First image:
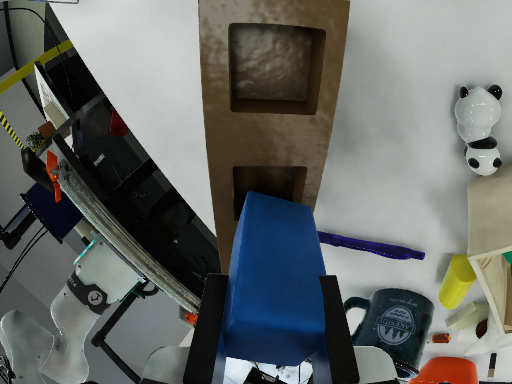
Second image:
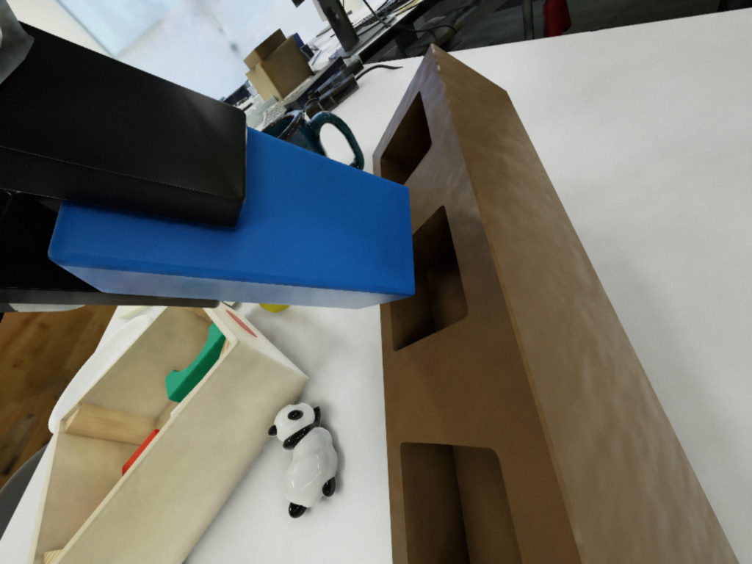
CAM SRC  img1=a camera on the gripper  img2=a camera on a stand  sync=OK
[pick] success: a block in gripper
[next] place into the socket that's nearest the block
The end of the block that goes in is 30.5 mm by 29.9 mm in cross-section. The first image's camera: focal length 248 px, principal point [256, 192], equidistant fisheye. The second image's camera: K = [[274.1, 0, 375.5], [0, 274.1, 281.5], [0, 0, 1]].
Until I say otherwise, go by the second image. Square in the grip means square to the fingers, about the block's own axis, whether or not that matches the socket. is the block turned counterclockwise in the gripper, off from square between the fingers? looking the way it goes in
no

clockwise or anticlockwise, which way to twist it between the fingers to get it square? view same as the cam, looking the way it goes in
anticlockwise

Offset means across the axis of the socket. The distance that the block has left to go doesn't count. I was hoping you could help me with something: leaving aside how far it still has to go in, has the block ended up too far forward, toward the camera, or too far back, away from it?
back

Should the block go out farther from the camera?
No

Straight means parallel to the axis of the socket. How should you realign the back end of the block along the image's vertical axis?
Tilt it up

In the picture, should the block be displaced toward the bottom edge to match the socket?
Yes

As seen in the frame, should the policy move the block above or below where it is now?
Below

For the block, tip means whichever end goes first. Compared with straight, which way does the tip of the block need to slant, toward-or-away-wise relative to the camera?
Toward the camera

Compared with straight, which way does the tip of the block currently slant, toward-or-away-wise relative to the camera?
Away from the camera

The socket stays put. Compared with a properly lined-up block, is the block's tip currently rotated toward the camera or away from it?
The tip is rotated 9° away from the camera.

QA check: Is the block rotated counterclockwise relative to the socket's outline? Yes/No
No

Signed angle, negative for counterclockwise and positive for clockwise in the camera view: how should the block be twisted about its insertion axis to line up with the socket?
-14°
